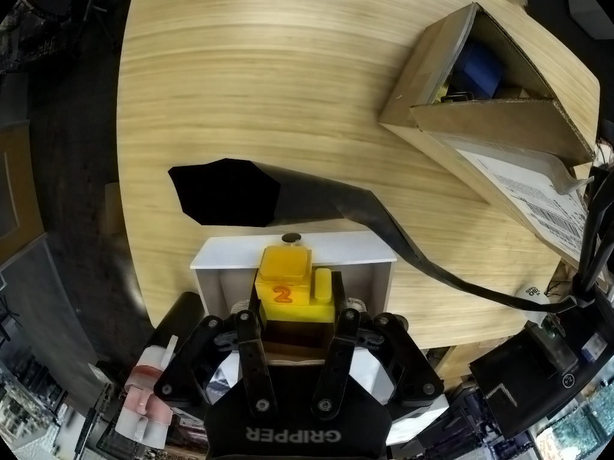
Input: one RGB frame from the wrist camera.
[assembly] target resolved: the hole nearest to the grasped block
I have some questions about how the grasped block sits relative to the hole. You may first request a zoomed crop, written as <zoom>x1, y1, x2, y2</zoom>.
<zoom>210, 220, 390, 400</zoom>
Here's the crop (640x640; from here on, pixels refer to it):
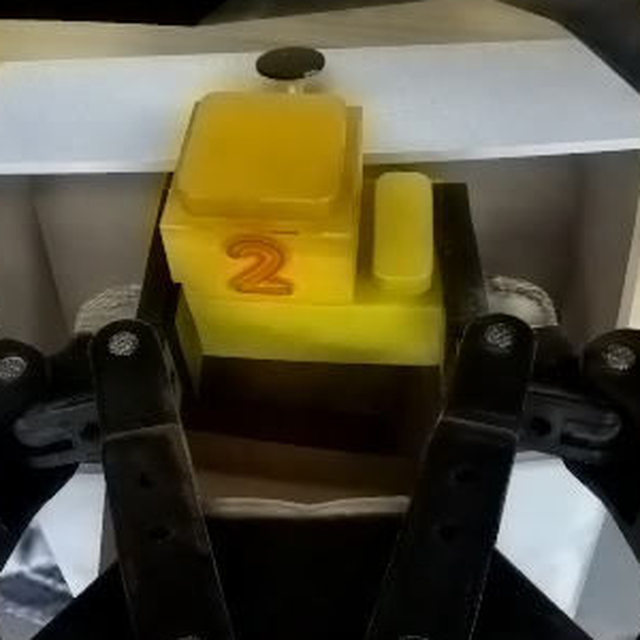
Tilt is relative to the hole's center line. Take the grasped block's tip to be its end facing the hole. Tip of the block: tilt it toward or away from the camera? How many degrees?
Toward, 15°
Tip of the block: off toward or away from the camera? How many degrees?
Away, 15°
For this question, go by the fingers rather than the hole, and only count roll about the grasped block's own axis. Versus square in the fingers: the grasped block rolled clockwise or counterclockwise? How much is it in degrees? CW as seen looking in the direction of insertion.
clockwise, 4 deg
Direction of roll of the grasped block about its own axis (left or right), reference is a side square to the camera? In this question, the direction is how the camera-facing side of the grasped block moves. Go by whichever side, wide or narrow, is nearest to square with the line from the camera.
left
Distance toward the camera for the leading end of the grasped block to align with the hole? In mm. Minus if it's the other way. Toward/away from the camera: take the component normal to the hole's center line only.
9.8
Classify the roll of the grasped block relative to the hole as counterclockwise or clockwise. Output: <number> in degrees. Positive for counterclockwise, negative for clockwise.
-4
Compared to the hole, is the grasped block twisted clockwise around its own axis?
yes
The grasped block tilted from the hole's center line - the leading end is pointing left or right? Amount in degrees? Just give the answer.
right, 12 deg
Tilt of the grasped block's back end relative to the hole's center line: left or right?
left
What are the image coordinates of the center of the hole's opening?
[307, 383]
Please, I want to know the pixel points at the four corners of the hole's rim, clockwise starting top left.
[192, 309], [417, 342], [435, 459], [176, 428]
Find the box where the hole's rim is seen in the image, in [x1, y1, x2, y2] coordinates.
[176, 309, 435, 459]
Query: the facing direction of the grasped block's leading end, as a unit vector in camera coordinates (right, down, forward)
[0.02, 0.80, 0.59]
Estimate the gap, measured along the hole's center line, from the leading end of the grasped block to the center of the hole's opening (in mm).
15.0 mm
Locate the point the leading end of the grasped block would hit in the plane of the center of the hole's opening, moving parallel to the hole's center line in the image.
[305, 349]
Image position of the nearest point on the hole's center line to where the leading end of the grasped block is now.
[323, 331]
